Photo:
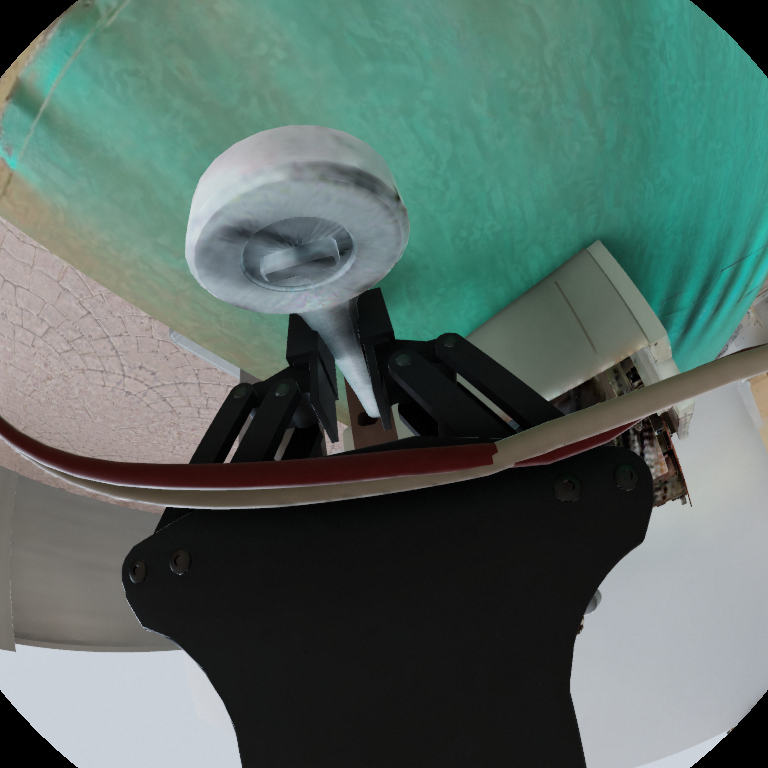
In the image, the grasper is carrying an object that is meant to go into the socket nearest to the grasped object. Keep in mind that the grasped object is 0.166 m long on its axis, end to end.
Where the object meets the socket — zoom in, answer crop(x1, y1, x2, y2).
crop(330, 350, 430, 450)
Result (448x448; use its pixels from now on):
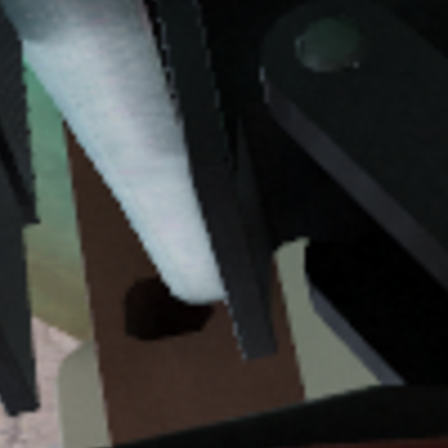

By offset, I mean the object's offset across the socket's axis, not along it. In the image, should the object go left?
Yes

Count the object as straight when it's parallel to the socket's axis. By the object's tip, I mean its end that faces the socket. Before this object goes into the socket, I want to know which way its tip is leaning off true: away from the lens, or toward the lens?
Away from the lens

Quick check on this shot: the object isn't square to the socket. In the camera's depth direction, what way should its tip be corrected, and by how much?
Toward the camera, 14°
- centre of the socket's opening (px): [166, 305]
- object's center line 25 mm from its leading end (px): [191, 232]
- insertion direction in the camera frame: [0.11, 0.50, 0.86]
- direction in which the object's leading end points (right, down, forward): [0.07, 0.27, 0.96]
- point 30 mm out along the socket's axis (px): [125, 195]
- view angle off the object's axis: 12 deg
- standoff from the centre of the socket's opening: 3.6 mm
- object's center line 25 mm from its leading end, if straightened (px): [182, 181]
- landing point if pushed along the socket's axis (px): [214, 287]
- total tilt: 14 deg
